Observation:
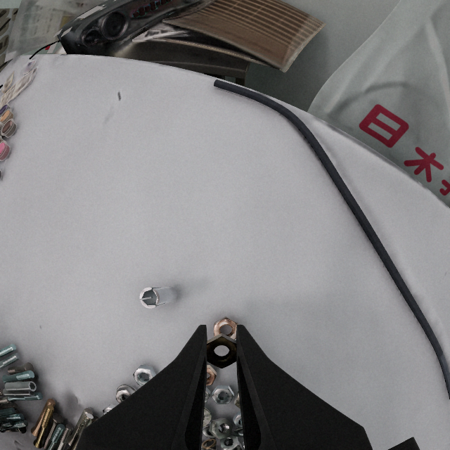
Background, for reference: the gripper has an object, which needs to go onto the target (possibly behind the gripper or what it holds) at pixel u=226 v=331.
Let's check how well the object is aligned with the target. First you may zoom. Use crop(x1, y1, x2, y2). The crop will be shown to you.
crop(180, 300, 280, 400)
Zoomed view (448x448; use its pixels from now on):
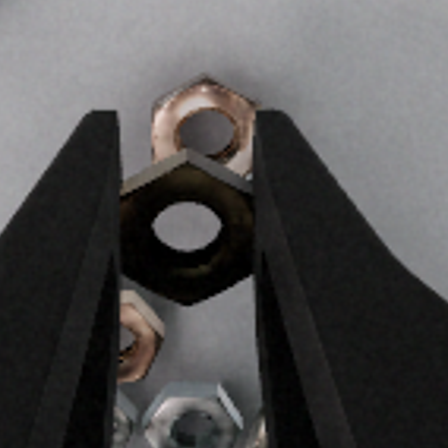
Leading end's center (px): (187, 217)
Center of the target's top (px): (207, 138)
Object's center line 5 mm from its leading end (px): (187, 231)
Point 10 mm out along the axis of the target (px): (209, 153)
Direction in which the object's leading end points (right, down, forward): [-0.02, 0.22, 0.97]
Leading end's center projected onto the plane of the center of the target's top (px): (186, 150)
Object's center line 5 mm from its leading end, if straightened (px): (187, 230)

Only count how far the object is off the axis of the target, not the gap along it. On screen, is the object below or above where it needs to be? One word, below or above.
below
